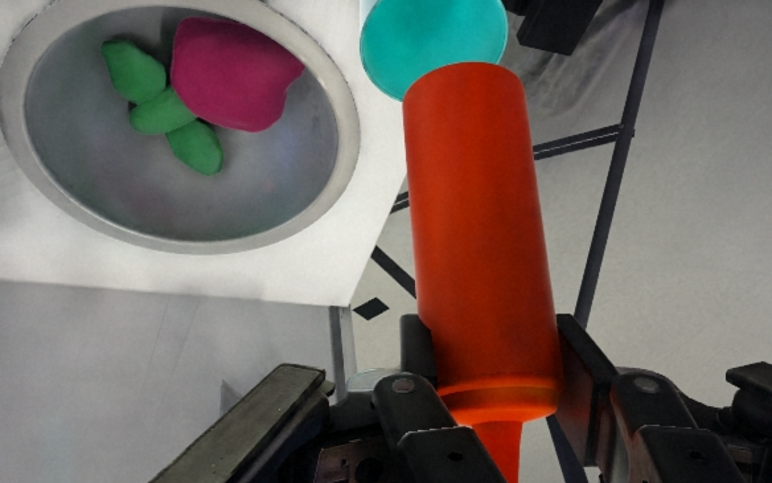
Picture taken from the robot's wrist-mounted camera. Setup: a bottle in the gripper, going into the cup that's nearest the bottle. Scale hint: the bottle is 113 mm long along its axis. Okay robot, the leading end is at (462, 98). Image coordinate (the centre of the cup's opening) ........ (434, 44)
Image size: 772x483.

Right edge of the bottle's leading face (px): (524, 86)
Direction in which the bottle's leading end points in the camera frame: [-0.04, -0.93, 0.36]
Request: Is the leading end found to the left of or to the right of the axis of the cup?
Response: Right
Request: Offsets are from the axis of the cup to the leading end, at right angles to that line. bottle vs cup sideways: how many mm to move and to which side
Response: 3.3 mm, left
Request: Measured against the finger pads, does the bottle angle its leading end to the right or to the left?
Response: Left
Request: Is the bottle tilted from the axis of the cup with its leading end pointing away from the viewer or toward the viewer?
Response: Toward
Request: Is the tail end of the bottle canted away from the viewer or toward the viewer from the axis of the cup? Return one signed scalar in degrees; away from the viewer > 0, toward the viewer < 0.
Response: 15
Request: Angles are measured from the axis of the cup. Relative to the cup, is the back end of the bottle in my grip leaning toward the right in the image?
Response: No
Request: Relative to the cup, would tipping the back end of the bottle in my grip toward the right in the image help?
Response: Yes
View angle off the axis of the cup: 34°
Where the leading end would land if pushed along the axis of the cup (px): (444, 42)
